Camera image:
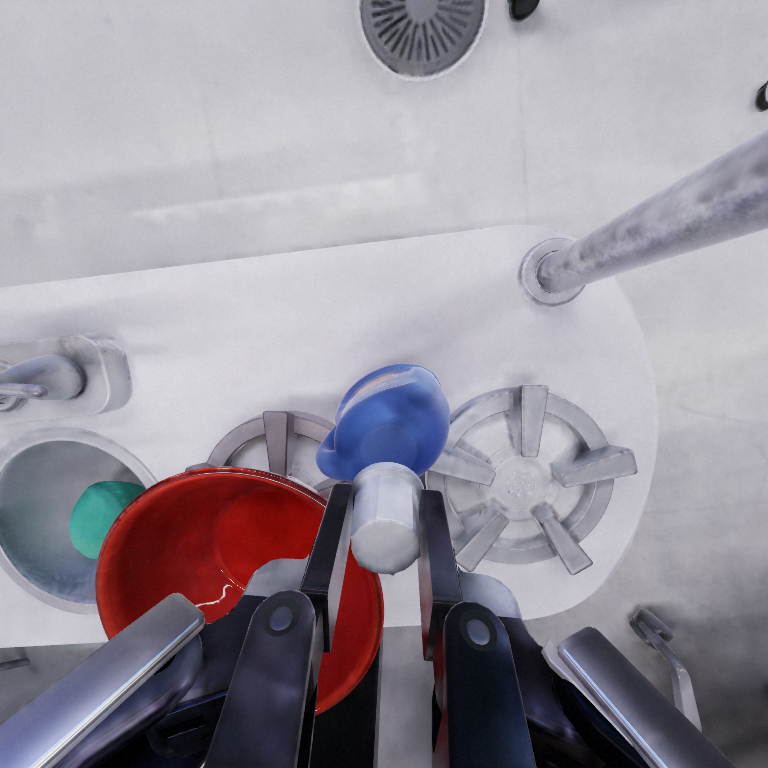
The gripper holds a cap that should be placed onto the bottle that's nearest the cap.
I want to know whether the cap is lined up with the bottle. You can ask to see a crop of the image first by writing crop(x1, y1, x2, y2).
crop(250, 390, 460, 600)
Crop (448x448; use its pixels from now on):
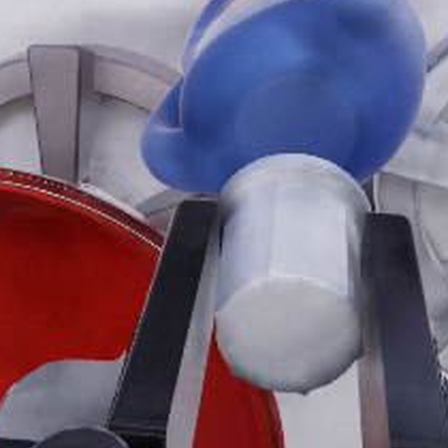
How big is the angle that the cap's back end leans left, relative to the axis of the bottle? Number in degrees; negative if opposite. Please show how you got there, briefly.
Leading end at [292, 222]
20 mm back along its center line: [289, 315]
If it were straight, that would be at [288, 297]
The difference has a component of 2.8 px right
At about 7.46 px/mm, that's 2.8 / 7.46 = 0.4 mm
Its back end leans asin(0.4 / 20) = 1° that way, so its leading end points left
Answer: -1
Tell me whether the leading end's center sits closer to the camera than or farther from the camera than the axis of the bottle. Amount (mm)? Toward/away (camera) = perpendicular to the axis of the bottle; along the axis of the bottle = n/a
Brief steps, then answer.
Leading end at [292, 222], bottle at [293, 131]
Gap along the axis ≈ 17.8 mm
Pushed straight on, it lands at [295, 175]
Its miss has a component of 43.6 px farther from the camera
Scale that way ≈ 5.02 px/mm
Offset = 43.6 / 5.02 = 8.7 mm
Answer: 8.7 mm farther
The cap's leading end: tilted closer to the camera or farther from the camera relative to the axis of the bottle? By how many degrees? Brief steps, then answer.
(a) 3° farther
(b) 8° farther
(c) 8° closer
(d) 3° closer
If it were straight, the cap would be seen about 28° from end-on
It's seen about 36° from end-on
Its back end leans 36 - 28 = 8° farther from the camera, so its leading end points closer to the camera
Answer: c
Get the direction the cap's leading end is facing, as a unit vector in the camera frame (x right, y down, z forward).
[0.03, -0.28, 0.96]
